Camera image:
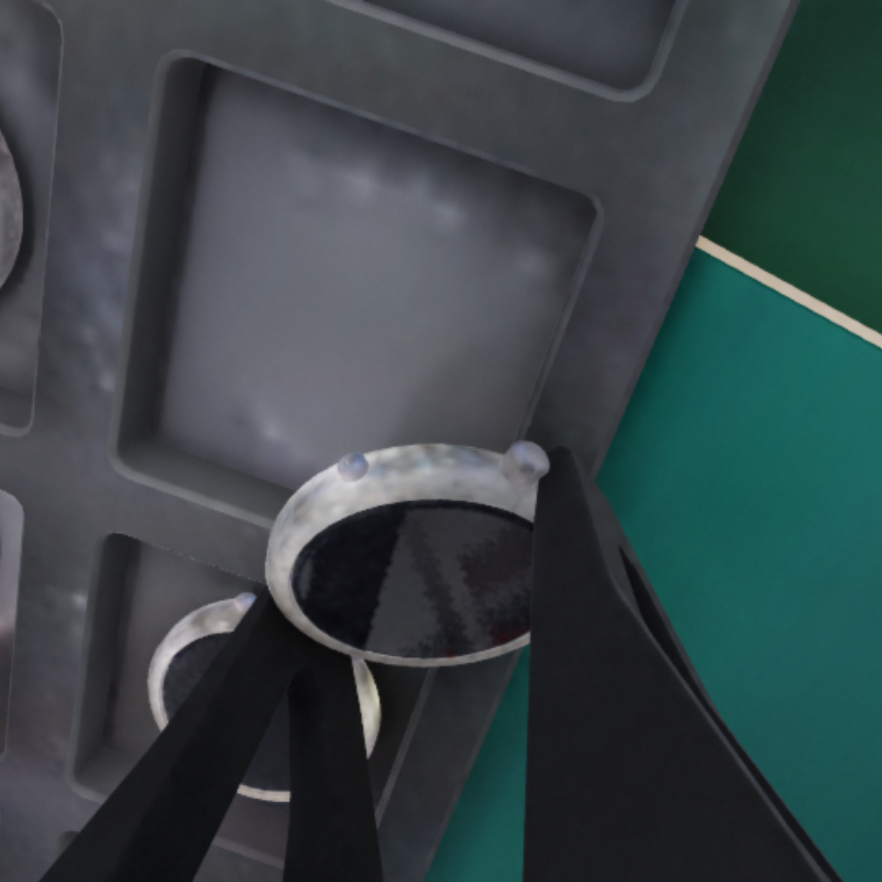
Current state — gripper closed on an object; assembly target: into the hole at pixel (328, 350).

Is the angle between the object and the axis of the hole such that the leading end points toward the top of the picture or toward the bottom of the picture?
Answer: Up
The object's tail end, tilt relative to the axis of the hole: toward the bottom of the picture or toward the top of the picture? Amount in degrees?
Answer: 23 degrees down
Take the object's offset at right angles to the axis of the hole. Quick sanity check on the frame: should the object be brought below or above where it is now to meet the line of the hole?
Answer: Above
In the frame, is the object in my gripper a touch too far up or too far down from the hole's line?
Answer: down
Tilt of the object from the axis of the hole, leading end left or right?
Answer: Left
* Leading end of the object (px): (430, 543)
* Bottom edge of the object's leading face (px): (431, 626)
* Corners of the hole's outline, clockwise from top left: (161, 42), (610, 199), (462, 596), (106, 469)
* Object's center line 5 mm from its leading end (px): (430, 571)
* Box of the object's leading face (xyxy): [273, 435, 583, 626]
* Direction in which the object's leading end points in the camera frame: [-0.05, -0.74, 0.67]
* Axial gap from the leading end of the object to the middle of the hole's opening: 10 mm
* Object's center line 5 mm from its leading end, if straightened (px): (423, 561)
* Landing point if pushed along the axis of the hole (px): (442, 511)
